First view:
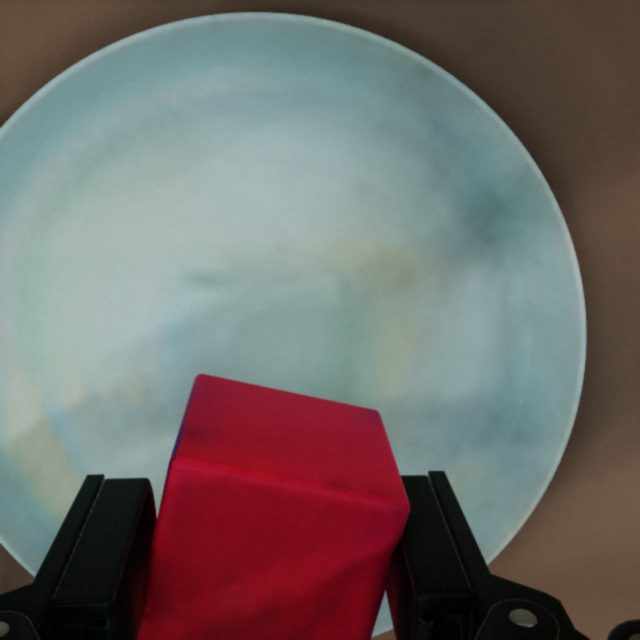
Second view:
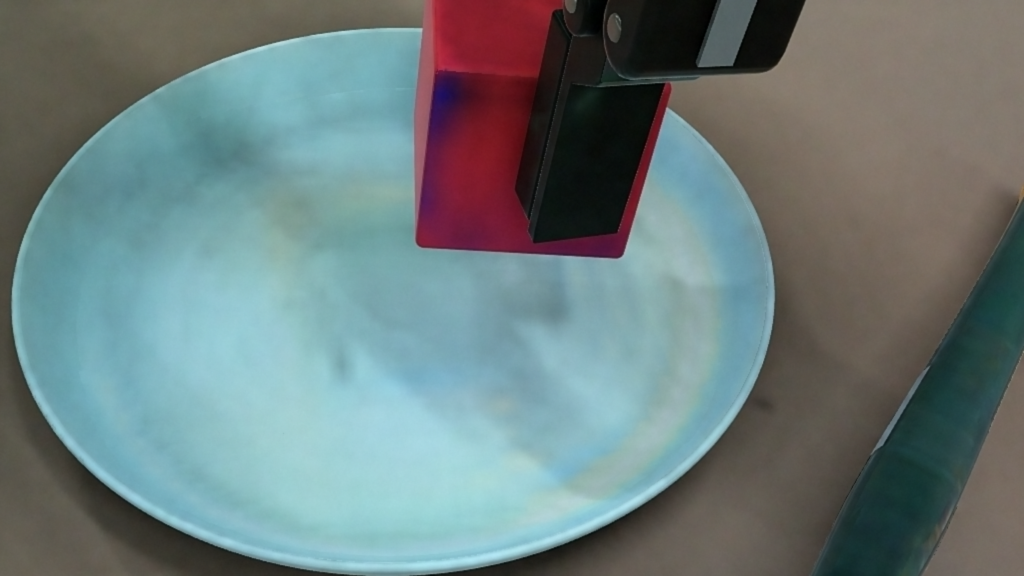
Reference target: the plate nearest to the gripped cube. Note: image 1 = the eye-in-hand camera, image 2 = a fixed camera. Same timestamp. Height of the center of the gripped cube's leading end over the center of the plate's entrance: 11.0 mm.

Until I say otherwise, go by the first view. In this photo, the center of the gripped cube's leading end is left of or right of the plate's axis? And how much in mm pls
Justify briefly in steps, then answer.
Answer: Leading end at (269, 473), plate at (264, 361)
Gap along the axis ≈ 11.0 mm
Pushed straight in, it lands at (269, 458)
Its miss has a component of 3.6 px right
Scale that way ≈ 3.58 px/mm
Offset = 3.6 / 3.58 = 1.0 mm
Answer: 1.0 mm right

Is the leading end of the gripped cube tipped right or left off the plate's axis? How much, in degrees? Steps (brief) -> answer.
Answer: Leading end at (269, 473)
50 mm back along its center line: (266, 585)
If it were straight, that would be at (271, 565)
The difference has a component of 4.3 px left
At about 4.86 px/mm, that's 4.3 / 4.86 = 0.9 mm
Its tail end leans asin(0.9 / 50) = 1° that way, so its leading end points right
Answer: 1° right

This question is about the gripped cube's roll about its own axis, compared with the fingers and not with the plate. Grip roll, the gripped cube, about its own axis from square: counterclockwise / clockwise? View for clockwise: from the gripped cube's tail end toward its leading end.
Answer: Clockwise

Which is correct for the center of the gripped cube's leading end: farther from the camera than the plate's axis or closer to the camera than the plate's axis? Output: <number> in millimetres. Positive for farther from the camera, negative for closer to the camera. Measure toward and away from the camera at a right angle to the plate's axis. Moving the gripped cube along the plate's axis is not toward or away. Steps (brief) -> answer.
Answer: The first view: leading end at (269, 473), plate at (264, 361)
The second view: leading end at (513, 185), plate at (402, 240)
Let g be the gap along the axis, d the offset away from the first view's camera, and s the offset to the right in the first view
s ≈ 1.0 mm
In the first view it looks 30.1 mm out along the axis: 0.24 g + 0.97 d - 0.01 s = 30.1
In the second view it looks 12.8 mm out along the axis: 0.72 g + 0.15 d + 0.68 s = 12.8
Solving: g = 10.9 mm, d = 28.3 mm
Answer: +28.3

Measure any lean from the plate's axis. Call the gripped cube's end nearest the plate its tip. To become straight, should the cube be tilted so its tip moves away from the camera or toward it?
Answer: It should be tilted so its tip moves away from the camera.

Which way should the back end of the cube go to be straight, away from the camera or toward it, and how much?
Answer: Toward the camera, 5 degrees.
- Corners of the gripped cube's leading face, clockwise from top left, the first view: (196, 370), (381, 409), (336, 567), (161, 534)
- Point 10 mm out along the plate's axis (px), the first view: (264, 370)
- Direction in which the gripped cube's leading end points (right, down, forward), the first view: [-0.05, -0.27, 0.96]
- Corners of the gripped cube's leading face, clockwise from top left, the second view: (413, 116), (599, 129), (623, 262), (414, 251)
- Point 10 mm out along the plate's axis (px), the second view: (402, 210)
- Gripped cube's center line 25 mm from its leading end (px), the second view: (528, 104)
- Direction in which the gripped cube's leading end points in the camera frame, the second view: [-0.14, 0.69, 0.71]
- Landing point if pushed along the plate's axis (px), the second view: (511, 218)
